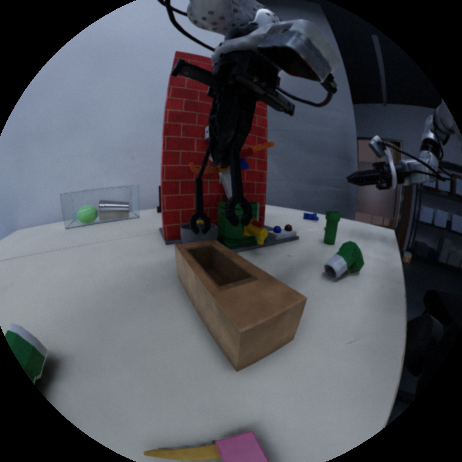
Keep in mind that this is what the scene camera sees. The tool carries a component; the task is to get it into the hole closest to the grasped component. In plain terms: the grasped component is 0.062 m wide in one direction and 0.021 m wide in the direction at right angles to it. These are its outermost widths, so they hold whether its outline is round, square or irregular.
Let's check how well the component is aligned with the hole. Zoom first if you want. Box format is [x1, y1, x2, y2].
[120, 150, 320, 350]
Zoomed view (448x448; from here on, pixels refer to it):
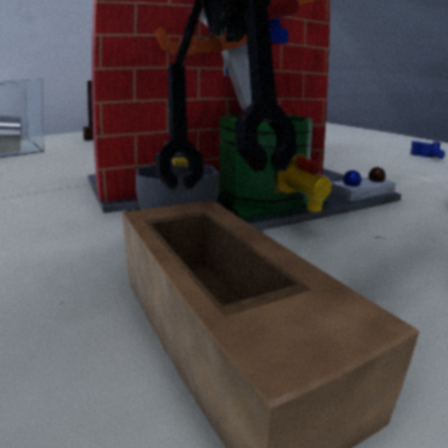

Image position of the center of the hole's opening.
(211, 249)

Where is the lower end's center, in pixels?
(217, 182)

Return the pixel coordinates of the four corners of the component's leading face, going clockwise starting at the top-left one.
(166, 190), (259, 170), (288, 170), (190, 190)

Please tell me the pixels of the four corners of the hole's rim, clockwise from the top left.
(150, 223), (205, 215), (297, 284), (222, 305)

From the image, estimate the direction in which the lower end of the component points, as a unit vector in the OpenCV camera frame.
[0.07, 0.99, -0.09]

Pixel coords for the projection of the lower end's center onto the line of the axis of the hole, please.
(211, 194)

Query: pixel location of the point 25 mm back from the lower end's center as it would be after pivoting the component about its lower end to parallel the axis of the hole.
(218, 112)

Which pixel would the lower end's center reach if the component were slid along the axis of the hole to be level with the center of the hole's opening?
(217, 232)

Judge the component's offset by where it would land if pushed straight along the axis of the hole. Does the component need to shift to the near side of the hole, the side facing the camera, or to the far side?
near

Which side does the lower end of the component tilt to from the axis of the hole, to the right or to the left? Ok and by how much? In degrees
Right, 3.7°

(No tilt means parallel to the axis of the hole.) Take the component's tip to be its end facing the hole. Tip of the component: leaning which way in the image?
Right

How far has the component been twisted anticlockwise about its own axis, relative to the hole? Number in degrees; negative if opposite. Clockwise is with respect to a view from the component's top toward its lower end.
8.3

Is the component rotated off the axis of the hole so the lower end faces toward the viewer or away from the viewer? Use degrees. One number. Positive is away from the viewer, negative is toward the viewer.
-20.4

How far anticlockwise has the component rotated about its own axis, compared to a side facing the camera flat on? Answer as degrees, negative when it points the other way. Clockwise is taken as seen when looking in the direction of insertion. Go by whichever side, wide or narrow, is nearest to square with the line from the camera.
33.4
